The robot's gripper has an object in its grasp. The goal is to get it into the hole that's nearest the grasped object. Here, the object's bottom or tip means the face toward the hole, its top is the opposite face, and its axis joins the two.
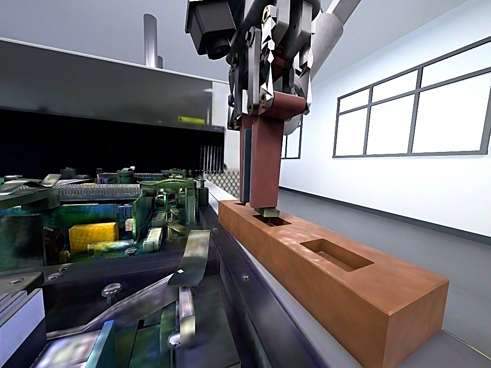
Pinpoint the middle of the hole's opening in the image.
(270, 219)
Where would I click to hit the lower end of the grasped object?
(266, 213)
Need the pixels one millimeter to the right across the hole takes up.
1.3
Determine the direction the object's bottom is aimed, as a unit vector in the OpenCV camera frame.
[-0.08, 0.99, 0.06]
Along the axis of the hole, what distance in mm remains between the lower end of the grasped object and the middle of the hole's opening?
3.4 mm
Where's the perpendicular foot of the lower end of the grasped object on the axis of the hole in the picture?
(270, 215)
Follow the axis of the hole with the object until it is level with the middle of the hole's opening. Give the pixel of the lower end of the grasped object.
(265, 217)
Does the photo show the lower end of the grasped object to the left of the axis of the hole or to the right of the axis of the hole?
left
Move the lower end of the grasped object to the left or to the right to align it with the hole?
right
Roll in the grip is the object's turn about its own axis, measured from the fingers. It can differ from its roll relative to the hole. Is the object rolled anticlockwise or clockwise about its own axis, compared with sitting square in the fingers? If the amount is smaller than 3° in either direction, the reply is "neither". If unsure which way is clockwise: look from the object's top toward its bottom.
clockwise
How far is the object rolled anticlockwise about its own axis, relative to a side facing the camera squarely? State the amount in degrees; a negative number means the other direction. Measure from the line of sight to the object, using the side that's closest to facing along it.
24
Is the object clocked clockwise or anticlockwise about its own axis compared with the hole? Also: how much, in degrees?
clockwise, 9°
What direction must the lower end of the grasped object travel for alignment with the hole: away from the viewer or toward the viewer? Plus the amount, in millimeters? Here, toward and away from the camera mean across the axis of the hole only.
Unclear from this view: probably between 13.0 mm toward and 1.0 mm toward. I'd look again from closer, or from another side.
